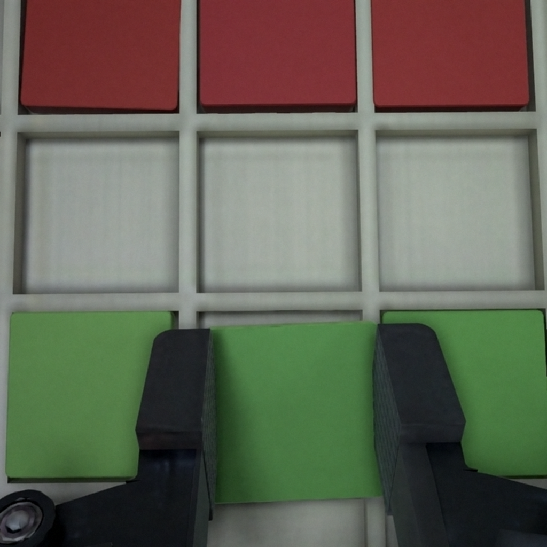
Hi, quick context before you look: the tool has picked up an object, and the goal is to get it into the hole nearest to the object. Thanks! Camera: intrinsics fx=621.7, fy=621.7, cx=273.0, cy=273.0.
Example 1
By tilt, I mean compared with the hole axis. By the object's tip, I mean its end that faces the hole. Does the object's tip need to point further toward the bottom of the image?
Yes

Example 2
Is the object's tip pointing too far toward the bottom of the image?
No

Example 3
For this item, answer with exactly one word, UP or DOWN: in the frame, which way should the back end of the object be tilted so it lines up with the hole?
UP

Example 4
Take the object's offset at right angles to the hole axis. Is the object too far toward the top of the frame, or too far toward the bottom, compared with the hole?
Too far toward the bottom

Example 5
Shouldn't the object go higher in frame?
Yes

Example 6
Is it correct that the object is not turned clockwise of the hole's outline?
Yes

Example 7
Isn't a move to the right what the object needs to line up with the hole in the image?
No

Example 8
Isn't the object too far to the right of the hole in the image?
Yes

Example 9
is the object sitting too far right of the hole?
yes
